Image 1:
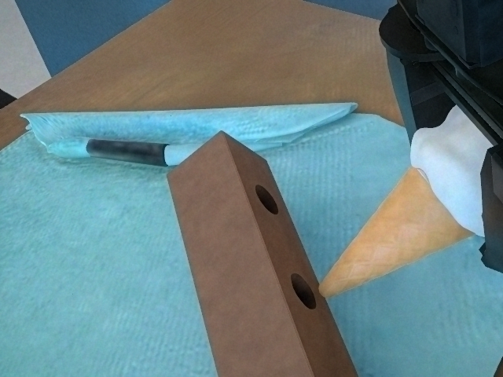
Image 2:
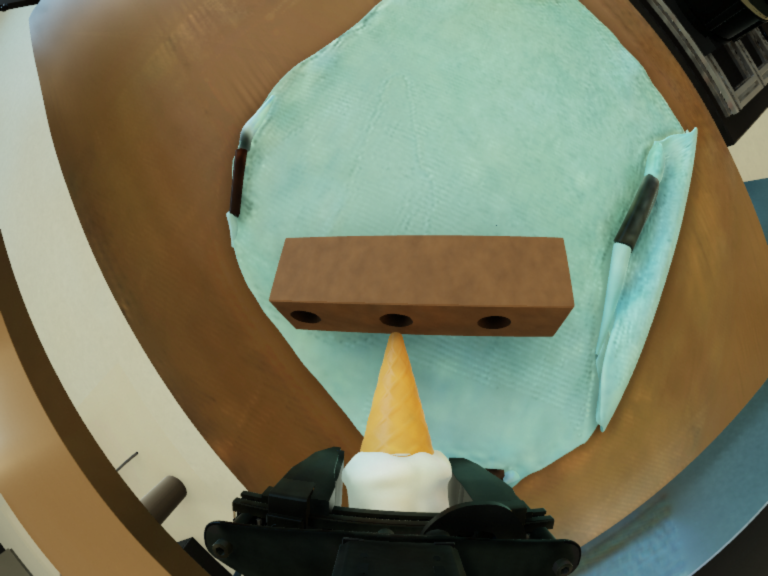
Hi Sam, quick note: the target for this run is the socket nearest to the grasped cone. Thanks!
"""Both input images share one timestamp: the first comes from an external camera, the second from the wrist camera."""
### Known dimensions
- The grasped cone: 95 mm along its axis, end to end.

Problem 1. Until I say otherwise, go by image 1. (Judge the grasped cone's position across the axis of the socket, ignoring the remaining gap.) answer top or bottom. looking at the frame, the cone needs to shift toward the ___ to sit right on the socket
top
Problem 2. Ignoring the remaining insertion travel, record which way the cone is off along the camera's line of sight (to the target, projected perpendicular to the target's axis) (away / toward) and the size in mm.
Away, 6.5 mm
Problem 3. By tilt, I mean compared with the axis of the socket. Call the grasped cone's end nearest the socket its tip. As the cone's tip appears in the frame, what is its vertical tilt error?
Tip tilted down
